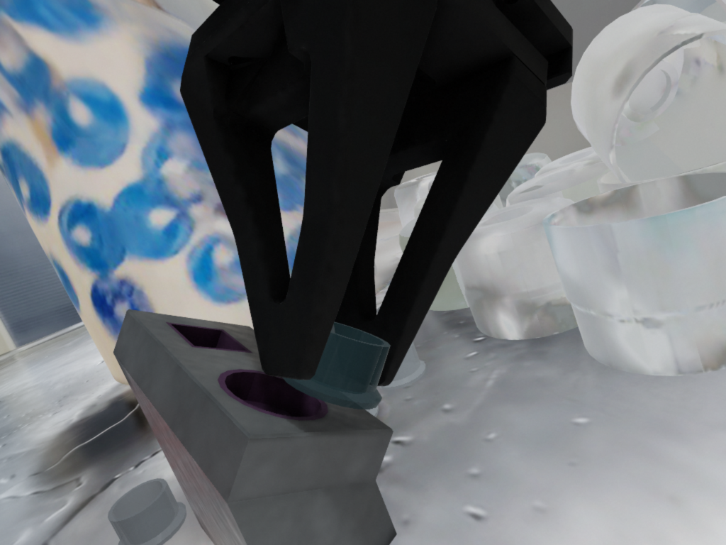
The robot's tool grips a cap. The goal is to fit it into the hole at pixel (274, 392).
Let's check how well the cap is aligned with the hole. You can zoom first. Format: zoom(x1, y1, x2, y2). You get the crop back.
zoom(200, 220, 510, 530)
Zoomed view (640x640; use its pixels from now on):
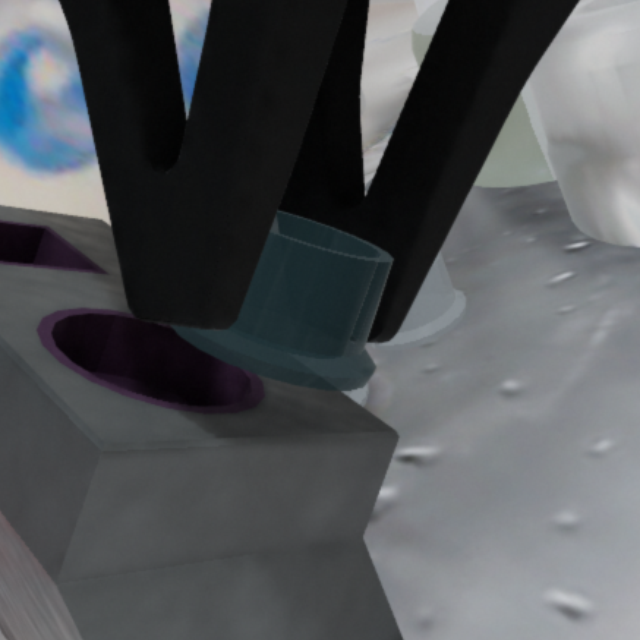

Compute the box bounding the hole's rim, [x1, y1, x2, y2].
[51, 313, 251, 406]

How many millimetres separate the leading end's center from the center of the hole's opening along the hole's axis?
9 mm

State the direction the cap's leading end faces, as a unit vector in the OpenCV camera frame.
[-0.31, 0.95, 0.01]

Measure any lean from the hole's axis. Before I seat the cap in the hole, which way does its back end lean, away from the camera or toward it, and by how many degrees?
Away from the camera, by 3 degrees.

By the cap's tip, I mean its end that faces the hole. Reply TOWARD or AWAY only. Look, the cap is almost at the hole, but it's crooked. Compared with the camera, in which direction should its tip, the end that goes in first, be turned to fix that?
AWAY

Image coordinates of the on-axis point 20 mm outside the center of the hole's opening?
(209, 196)

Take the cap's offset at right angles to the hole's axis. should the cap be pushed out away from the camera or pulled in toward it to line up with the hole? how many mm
pushed out away from the camera, 11 mm

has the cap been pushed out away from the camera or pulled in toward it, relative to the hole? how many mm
pulled in toward the camera, 11 mm

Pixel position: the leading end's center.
(269, 347)

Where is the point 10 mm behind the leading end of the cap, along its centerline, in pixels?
(298, 257)

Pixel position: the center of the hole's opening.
(153, 357)

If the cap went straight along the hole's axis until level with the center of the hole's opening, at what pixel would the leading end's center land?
(242, 423)

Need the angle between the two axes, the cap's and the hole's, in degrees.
3 degrees
